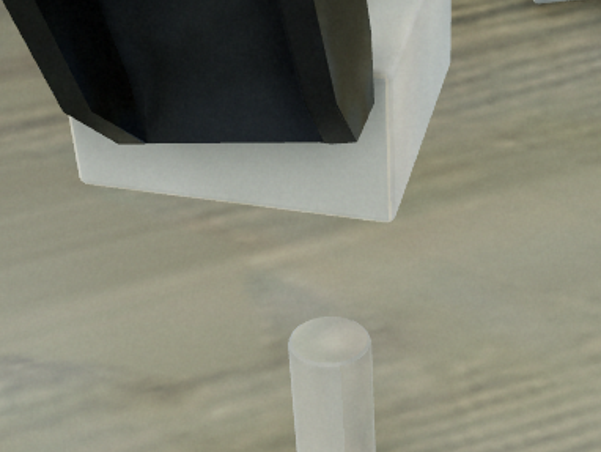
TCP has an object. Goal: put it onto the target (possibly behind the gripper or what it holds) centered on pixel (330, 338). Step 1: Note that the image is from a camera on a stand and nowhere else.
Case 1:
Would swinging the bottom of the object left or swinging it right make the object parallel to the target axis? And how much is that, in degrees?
0°
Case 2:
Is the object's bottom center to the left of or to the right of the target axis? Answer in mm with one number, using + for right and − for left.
-4.0
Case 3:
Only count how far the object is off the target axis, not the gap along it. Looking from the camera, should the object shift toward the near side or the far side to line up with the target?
Far side
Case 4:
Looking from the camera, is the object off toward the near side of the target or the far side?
Near side
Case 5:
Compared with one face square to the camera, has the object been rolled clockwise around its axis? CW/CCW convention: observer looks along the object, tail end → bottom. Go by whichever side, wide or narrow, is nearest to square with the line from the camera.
yes
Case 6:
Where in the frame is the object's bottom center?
(276, 122)
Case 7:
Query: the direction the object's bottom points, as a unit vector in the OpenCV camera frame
[-0.07, 0.71, 0.70]
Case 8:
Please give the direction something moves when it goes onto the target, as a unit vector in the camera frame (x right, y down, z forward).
[-0.07, 0.71, 0.70]
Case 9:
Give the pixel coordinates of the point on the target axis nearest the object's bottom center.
(316, 106)
